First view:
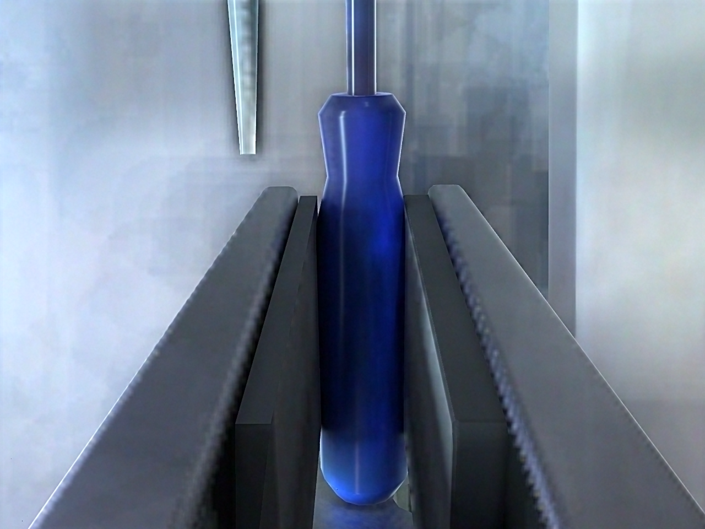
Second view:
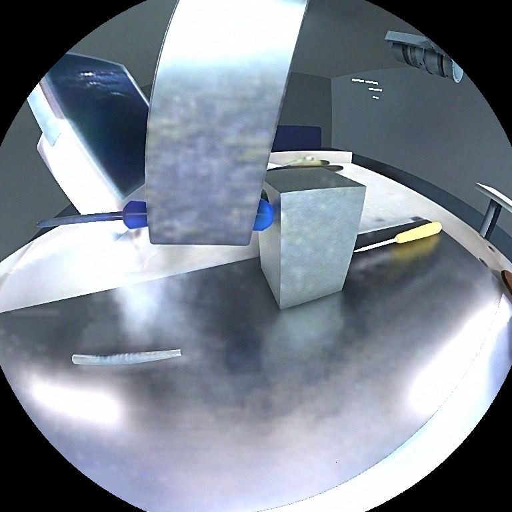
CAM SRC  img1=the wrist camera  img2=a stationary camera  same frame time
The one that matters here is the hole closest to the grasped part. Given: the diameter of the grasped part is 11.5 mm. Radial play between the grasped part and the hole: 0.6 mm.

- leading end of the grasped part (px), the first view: (365, 486)
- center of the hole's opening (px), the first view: (441, 497)
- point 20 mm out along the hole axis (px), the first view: (440, 345)
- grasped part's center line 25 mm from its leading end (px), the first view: (364, 307)
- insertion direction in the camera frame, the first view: [0.02, 1.00, 0.08]
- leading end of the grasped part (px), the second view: (269, 215)
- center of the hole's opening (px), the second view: (264, 204)
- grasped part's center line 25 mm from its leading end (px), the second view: (197, 213)
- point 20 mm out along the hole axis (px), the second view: (215, 212)
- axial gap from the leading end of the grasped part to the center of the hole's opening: 1 mm
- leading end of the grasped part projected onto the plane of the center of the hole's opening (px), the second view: (273, 214)
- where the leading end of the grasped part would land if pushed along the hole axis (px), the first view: (365, 497)
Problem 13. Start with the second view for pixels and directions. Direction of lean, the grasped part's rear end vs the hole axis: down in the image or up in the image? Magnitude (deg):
12.3° up
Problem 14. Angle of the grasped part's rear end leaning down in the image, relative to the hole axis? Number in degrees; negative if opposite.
-12.3
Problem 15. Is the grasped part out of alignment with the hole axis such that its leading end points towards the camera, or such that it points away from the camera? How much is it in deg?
5.2° away
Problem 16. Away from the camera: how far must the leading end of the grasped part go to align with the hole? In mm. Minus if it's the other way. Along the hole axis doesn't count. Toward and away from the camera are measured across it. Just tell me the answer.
+9
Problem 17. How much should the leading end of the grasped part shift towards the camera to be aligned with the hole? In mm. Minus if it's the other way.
-9
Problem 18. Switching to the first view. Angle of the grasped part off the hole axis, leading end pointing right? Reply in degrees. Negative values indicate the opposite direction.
-1.2
